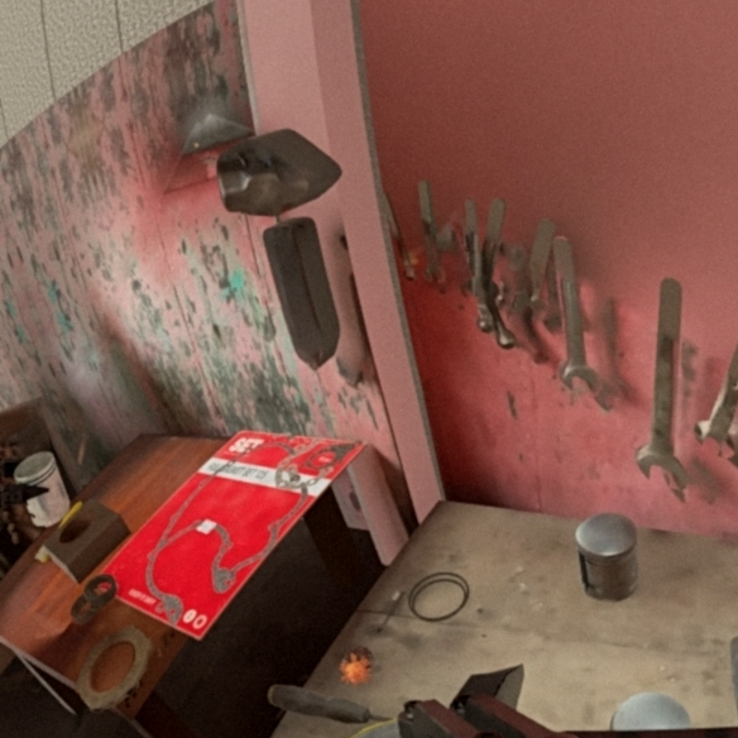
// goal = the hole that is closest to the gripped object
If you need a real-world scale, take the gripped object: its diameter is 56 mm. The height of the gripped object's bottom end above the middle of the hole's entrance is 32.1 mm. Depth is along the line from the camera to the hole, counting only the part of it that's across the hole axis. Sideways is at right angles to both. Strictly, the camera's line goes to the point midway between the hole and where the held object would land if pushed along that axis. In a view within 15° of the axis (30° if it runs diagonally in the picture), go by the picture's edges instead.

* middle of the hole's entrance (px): (75, 527)
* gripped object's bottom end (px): (51, 512)
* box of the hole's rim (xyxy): [59, 512, 92, 543]
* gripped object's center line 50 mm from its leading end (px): (38, 478)
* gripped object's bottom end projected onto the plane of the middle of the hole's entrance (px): (64, 532)

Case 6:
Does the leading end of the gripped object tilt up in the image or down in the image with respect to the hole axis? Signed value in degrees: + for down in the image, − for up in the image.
8.9

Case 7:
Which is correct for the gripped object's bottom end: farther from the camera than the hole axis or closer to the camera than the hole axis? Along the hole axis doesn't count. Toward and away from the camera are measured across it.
farther

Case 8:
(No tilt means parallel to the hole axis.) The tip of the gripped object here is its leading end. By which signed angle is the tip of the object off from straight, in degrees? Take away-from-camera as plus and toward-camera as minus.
+8.1°

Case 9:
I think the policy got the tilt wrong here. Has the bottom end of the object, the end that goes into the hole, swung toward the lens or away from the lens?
away
